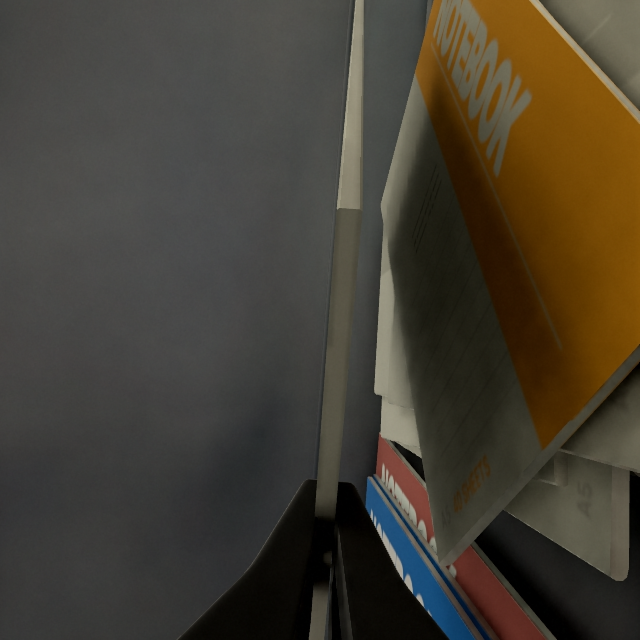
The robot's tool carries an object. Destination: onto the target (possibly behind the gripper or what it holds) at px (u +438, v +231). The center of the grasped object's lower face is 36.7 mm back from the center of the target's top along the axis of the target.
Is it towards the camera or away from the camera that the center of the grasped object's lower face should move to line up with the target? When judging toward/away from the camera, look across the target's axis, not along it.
away
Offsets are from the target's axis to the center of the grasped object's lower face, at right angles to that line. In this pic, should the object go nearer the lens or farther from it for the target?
Farther
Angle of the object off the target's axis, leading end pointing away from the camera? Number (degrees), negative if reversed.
-8
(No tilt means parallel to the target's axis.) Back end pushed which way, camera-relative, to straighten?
Toward the camera.
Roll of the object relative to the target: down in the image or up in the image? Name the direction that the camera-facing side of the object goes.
up
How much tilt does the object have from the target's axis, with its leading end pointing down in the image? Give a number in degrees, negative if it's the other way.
-1
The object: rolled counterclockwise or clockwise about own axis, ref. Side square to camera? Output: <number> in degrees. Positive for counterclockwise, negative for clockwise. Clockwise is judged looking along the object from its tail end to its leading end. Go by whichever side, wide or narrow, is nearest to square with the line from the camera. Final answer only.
-32
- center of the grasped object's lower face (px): (346, 261)
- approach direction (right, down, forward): [0.99, 0.07, 0.10]
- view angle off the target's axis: 72 deg
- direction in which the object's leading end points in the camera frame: [1.00, 0.06, -0.03]
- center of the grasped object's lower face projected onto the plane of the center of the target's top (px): (454, 269)
